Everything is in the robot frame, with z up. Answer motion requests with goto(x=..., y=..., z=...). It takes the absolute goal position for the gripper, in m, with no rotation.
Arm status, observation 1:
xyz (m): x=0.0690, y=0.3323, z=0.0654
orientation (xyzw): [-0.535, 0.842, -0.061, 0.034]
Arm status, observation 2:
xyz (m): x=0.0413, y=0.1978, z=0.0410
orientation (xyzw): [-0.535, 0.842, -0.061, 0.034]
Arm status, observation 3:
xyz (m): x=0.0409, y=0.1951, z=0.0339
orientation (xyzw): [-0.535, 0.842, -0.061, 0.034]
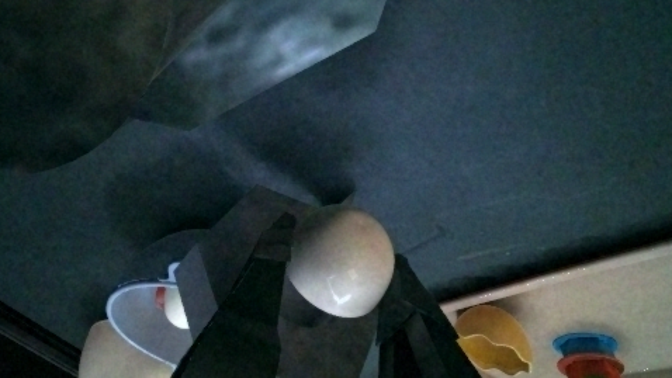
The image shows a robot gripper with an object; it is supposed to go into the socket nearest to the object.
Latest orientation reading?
[-0.535, 0.842, -0.061, 0.034]
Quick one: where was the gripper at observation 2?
x=0.0413, y=0.1978, z=0.0410
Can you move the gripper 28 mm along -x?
goto(x=0.0129, y=0.1951, z=0.0339)
